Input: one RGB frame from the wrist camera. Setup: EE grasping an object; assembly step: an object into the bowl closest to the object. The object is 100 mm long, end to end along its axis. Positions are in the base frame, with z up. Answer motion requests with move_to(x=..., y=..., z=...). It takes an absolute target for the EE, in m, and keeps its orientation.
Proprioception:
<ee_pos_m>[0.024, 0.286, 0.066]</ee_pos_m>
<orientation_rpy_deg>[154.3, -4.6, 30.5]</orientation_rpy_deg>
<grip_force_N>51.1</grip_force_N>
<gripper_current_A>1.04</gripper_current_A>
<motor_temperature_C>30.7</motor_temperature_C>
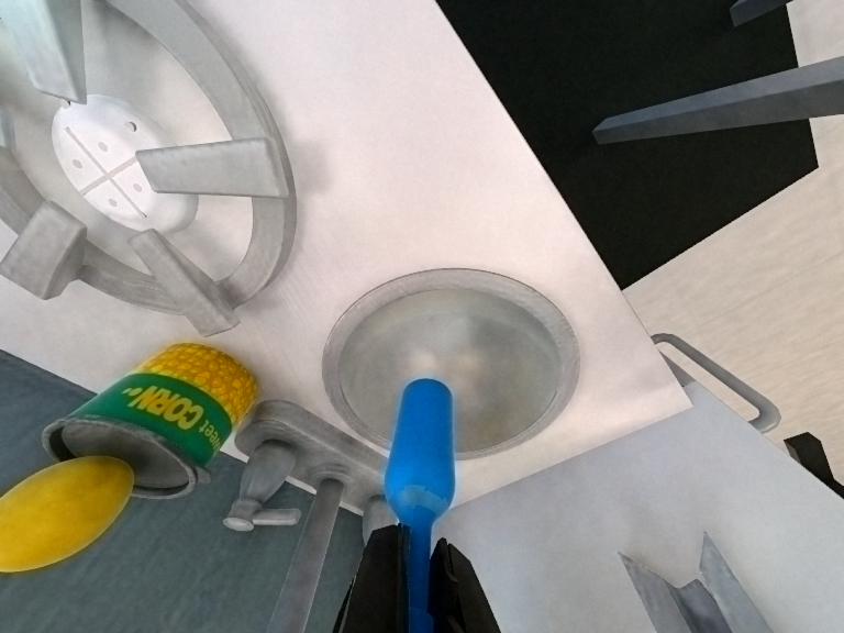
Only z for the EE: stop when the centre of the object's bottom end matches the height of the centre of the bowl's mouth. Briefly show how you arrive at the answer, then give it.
Now at [0.024, 0.286, 0.066]
Move by [0.000, 0.000, -0.007]
x: 0.024 + 0.000 = 0.024
y: 0.286 + 0.000 = 0.286
z: 0.066 - 0.007 = 0.059
So: move_to(x=0.024, y=0.286, z=0.059)
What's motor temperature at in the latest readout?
30.7 C
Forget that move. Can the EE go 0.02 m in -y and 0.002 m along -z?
move_to(x=0.024, y=0.266, z=0.064)
